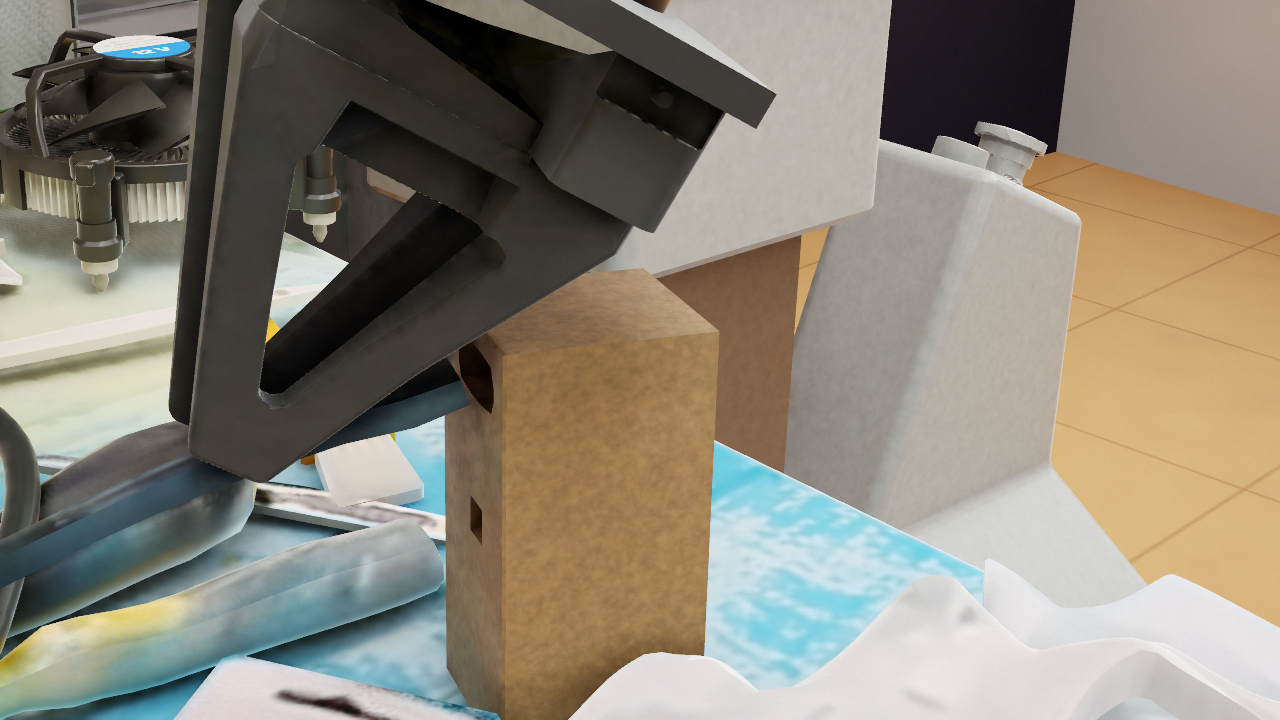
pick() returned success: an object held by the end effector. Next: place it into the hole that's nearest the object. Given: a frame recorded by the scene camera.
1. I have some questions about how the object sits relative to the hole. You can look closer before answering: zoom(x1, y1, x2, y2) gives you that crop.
zoom(130, 120, 660, 650)
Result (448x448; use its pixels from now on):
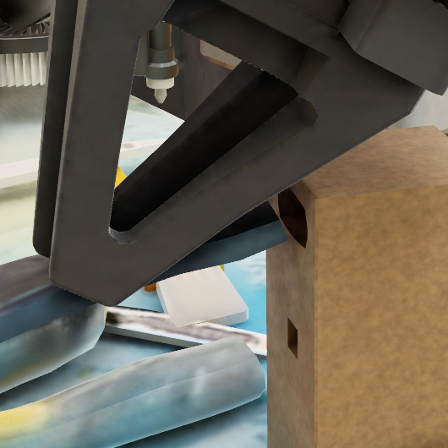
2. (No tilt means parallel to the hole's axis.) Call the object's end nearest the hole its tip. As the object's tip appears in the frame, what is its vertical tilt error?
Tip tilted up
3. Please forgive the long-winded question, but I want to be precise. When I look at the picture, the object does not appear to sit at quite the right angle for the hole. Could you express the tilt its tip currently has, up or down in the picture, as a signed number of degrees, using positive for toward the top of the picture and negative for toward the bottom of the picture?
+16°
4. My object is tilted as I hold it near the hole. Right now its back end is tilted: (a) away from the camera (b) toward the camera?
a
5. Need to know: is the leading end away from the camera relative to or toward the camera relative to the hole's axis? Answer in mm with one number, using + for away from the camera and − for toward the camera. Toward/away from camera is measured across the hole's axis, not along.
-0.4
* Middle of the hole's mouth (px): (292, 213)
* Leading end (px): (276, 216)
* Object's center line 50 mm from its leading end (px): (46, 313)
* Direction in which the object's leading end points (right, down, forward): [0.91, -0.39, 0.13]
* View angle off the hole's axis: 74°
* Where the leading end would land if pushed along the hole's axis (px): (292, 214)
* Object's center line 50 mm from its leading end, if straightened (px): (28, 245)
